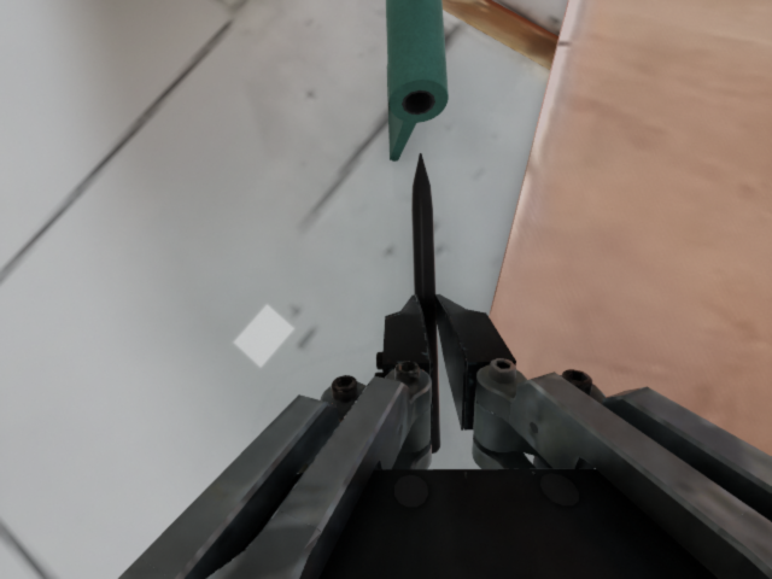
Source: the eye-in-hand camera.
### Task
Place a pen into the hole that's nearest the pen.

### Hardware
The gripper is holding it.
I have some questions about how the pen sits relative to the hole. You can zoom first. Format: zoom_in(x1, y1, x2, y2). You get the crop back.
zoom_in(330, 50, 530, 250)
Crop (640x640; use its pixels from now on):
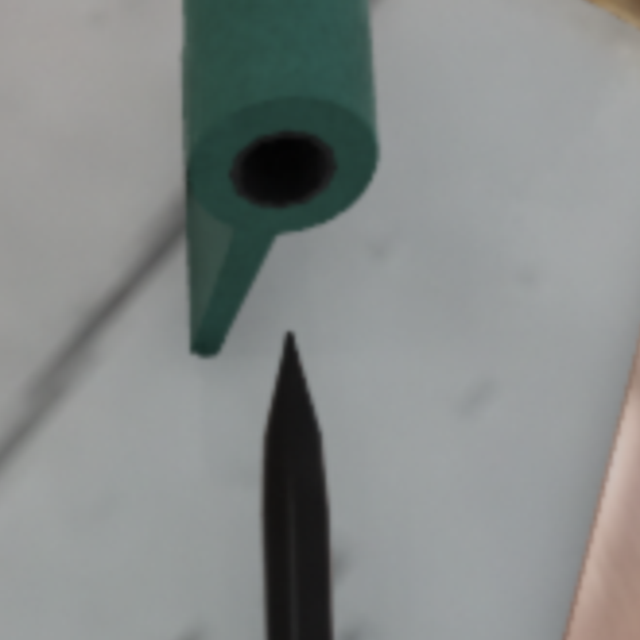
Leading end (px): (289, 333)
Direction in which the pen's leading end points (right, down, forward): [-0.03, -1.00, 0.01]
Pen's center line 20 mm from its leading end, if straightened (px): (296, 474)
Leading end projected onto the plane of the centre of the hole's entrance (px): (281, 181)
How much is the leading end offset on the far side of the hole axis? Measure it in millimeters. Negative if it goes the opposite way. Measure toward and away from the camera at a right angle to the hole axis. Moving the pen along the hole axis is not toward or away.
1.7
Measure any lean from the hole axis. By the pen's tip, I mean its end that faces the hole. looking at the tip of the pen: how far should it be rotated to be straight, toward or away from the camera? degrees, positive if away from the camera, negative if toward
+9°
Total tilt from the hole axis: 9°
